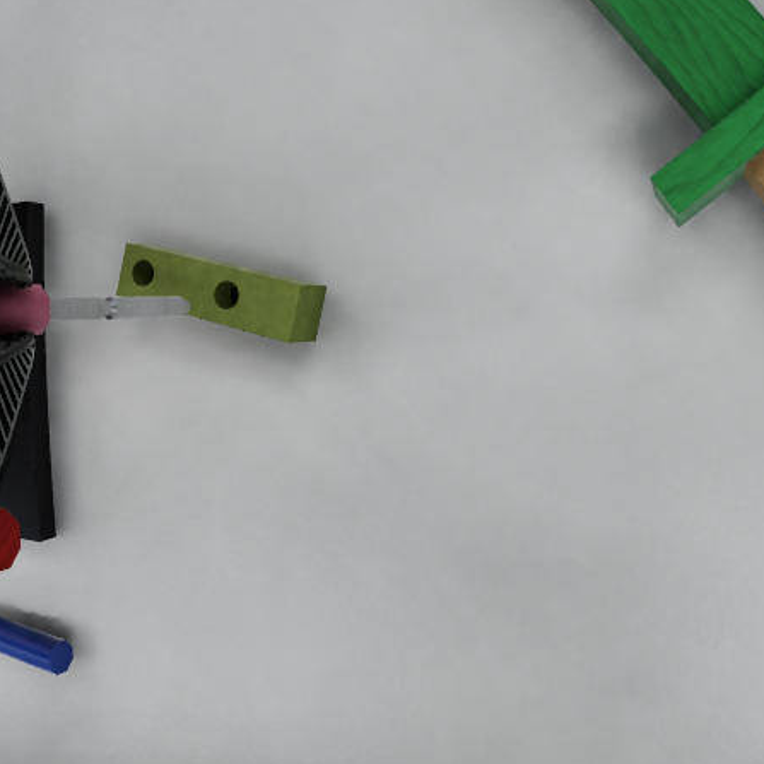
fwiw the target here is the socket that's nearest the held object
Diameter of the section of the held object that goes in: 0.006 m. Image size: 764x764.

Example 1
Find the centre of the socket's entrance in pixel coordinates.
(226, 294)

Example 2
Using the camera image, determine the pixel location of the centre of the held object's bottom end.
(186, 306)

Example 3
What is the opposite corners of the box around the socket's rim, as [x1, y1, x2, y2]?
[214, 280, 238, 309]

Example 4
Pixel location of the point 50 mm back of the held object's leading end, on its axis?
(52, 309)

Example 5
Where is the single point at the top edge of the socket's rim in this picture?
(226, 280)

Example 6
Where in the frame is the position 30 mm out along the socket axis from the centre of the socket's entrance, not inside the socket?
(172, 293)

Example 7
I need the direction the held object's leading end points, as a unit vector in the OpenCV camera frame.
[0.53, 0.01, 0.85]

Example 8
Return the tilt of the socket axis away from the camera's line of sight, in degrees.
30.1°

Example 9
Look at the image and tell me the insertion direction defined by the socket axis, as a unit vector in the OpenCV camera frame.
[0.38, 0.03, 0.92]

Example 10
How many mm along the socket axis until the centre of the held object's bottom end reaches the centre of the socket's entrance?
20.4 mm

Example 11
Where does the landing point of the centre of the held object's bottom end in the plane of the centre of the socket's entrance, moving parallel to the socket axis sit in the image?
(221, 307)

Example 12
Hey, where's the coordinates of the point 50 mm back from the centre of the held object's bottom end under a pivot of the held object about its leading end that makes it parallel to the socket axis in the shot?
(76, 305)

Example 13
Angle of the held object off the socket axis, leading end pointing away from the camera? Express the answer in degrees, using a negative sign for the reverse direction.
-9.6

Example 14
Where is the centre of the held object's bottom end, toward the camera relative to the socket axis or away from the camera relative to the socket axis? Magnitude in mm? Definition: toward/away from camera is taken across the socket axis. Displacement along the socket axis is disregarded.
Away, 1.5 mm

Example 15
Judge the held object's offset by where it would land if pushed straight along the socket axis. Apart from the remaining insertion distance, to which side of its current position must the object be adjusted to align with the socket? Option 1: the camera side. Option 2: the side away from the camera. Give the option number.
1
